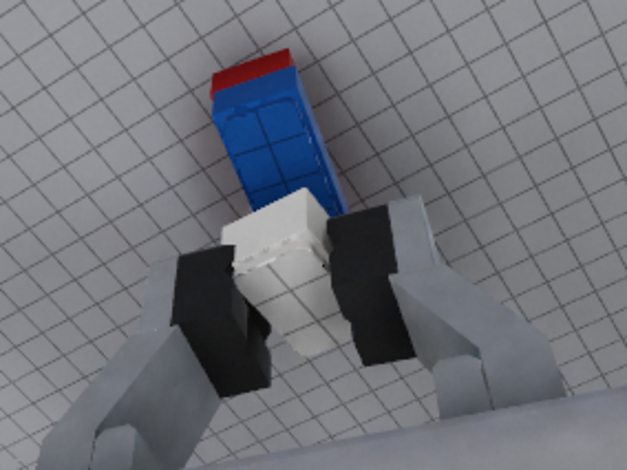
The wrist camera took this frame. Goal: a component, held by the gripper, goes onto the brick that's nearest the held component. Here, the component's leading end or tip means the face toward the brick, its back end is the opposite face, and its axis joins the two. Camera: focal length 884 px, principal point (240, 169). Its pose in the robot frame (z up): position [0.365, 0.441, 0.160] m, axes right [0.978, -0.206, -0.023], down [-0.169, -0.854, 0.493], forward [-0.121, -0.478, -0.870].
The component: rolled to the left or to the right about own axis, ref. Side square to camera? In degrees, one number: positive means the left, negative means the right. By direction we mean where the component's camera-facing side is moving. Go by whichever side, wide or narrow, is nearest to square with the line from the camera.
+30
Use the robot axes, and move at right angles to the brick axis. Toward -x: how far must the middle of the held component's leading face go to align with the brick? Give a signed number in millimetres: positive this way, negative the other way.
+0.5
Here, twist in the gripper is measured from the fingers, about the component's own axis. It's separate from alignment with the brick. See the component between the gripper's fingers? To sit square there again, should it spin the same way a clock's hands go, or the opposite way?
It should spin the same way as a clock's hands, by 14°.
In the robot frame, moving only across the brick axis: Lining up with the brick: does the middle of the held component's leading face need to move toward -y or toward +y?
-y
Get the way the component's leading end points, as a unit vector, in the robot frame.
[0.03, 0.14, -0.99]
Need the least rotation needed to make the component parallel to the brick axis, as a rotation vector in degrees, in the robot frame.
[-8, 2, 0]
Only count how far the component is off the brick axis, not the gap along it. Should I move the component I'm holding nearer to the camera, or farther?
I should move it farther.
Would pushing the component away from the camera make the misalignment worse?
No
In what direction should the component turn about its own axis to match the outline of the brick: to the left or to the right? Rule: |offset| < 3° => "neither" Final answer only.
Right
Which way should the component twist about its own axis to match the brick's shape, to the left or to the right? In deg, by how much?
Right, 13°
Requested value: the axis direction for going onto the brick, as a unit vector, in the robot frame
[0.00, 0.00, -1.00]
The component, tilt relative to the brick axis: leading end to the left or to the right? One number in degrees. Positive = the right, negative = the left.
+1
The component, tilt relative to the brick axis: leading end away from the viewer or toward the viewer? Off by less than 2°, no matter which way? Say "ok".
Toward
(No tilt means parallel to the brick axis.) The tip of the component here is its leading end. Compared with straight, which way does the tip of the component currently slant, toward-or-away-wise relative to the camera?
Toward the camera
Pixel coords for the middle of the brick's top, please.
(299, 218)
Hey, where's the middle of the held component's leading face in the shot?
(302, 254)
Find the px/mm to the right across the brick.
5.5
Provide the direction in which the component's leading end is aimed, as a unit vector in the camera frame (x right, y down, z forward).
[0.03, -0.61, 0.79]
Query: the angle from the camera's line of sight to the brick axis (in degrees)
33°
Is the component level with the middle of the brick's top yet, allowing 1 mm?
No
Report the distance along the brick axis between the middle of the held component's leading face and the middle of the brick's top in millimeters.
16.0 mm
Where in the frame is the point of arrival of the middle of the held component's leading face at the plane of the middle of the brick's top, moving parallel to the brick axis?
(298, 202)
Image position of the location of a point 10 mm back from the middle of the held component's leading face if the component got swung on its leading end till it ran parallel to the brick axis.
(304, 291)
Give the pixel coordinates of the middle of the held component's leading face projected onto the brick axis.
(302, 270)
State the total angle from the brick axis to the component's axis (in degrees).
8°
